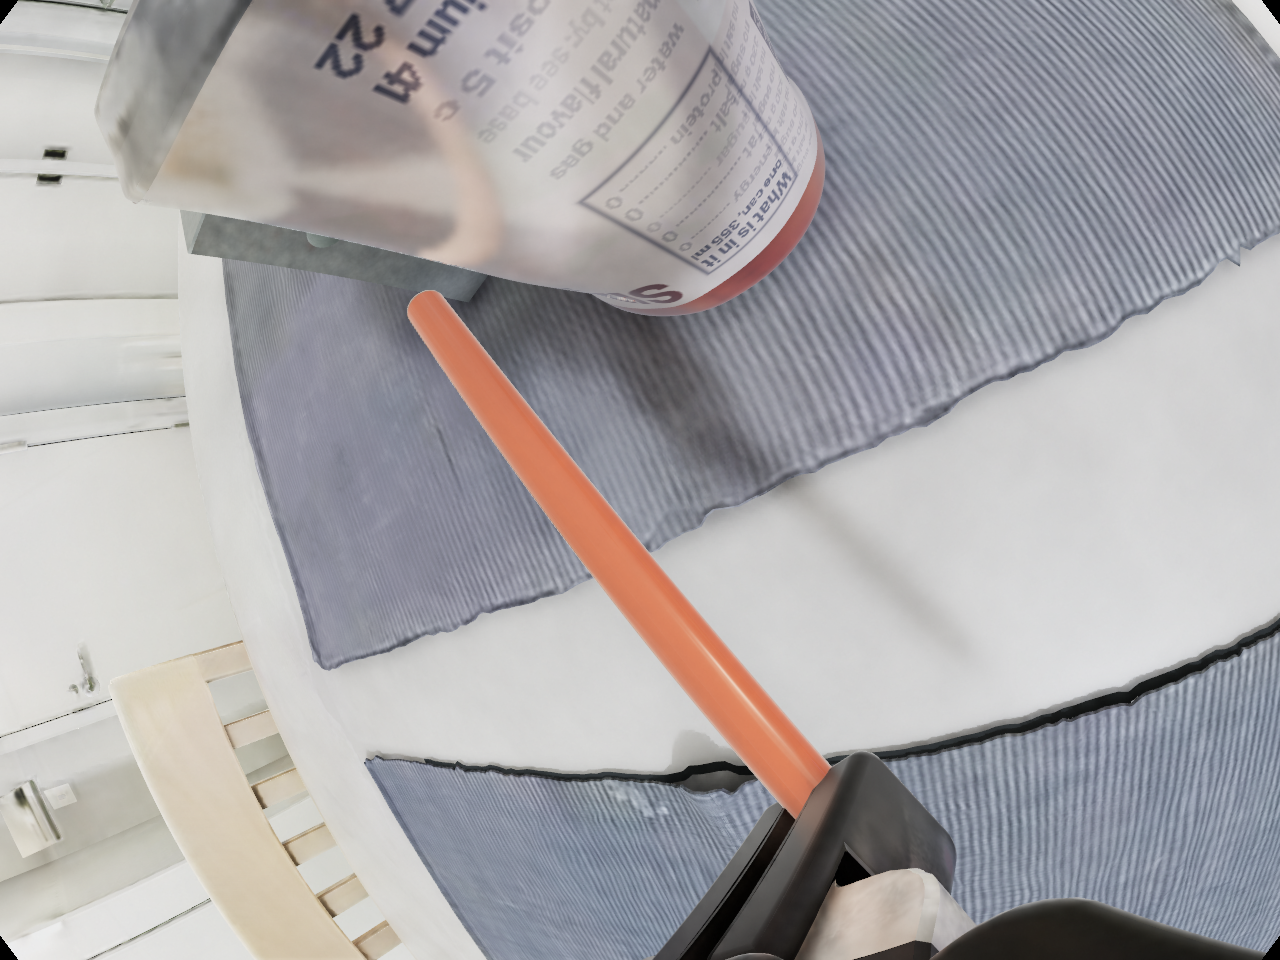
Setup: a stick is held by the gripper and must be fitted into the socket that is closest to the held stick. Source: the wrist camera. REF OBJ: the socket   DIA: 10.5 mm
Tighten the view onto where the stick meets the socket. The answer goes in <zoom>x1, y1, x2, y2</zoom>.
<zoom>230, 140, 540, 450</zoom>
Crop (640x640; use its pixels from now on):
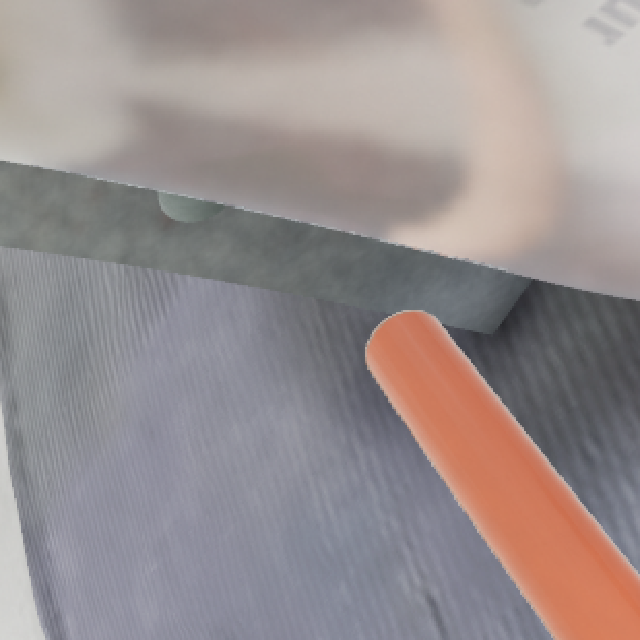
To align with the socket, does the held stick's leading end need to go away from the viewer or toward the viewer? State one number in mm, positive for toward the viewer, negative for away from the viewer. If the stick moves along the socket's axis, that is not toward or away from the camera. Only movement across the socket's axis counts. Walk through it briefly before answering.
Leading end at [402, 344], socket at [201, 182]
Gap along the axis ≈ 35.5 mm
Pushed straight in, it lands at [277, 163]
Its miss has a component of 27.3 px away from the viewer
Scale that way ≈ 6.53 px/mm
Offset = 27.3 / 6.53 = 4.2 mm
Answer: 4.2
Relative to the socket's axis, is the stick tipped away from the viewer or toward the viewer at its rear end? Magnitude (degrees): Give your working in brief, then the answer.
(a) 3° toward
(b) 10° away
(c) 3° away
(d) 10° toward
If it were straight, the stick would be seen about 50° from end-on
It's seen about 40° from end-on
Its rear end leans 50 - 40 = 10° toward the viewer, so its leading end points away from the viewer
Answer: d
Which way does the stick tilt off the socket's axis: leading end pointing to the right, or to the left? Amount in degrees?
0°
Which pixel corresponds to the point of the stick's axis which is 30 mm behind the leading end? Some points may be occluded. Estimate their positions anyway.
[543, 536]
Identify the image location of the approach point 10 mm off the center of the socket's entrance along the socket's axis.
[228, 228]
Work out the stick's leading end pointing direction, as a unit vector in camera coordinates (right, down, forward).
[-0.61, -0.70, 0.37]
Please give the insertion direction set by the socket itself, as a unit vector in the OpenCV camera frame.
[-0.62, -0.76, 0.21]
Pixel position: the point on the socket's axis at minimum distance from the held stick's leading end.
[315, 372]
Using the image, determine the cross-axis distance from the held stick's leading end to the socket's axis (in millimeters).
9.4 mm
